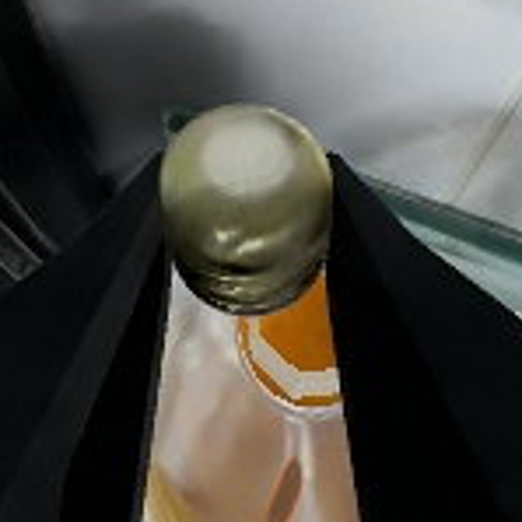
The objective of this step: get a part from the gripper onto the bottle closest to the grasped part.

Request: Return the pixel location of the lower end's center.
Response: [247, 225]
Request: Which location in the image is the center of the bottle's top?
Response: [312, 301]
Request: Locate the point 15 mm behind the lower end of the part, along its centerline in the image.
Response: [247, 190]
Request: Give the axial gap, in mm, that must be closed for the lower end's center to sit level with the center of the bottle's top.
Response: 5.2 mm
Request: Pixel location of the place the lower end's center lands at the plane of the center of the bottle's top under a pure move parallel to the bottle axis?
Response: [247, 236]
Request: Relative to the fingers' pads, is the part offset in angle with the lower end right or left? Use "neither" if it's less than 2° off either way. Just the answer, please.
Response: neither
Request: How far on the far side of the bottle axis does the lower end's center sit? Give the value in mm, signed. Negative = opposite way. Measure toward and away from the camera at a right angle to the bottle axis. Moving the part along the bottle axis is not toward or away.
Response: 8.2
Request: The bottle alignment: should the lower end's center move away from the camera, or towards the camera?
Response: towards
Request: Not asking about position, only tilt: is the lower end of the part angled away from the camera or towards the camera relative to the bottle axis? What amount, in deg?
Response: towards, 1°
